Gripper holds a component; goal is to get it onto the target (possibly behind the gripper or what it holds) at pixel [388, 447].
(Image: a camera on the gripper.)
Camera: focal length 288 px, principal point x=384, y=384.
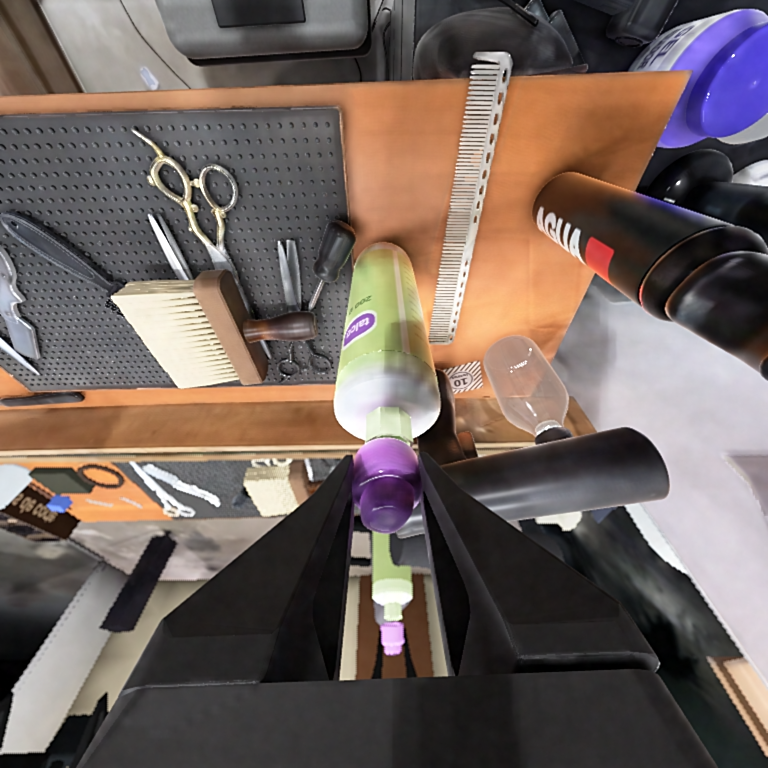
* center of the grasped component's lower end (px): x=385, y=462
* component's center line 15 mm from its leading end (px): x=387, y=489
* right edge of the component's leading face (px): x=417, y=461
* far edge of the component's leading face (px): x=386, y=485
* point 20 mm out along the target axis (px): x=390, y=491
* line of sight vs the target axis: 56°
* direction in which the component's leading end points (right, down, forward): [-0.03, -0.45, 0.89]
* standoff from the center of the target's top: 6.2 mm
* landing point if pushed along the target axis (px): x=385, y=450

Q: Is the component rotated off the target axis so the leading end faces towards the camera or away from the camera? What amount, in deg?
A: 17° away

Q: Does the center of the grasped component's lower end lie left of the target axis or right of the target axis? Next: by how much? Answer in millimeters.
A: 1.5 mm left

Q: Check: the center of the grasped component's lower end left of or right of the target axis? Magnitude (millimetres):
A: 1.5 mm left

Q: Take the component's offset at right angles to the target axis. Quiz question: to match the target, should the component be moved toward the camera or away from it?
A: Toward it
